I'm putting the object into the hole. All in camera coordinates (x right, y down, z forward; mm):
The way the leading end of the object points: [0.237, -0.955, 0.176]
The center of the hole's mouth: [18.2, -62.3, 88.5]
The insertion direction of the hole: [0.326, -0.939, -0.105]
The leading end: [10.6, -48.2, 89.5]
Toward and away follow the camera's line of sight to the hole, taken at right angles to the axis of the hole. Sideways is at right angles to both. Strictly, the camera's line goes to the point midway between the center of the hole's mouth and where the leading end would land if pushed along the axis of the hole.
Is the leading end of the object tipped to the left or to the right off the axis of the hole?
Left
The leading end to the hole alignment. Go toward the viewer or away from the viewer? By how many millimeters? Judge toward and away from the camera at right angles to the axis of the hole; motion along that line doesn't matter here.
Away, 0.5 mm
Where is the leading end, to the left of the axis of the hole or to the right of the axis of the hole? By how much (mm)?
Left, 2.6 mm
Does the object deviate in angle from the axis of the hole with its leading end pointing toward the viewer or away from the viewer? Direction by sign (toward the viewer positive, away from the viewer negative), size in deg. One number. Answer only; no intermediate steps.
-16
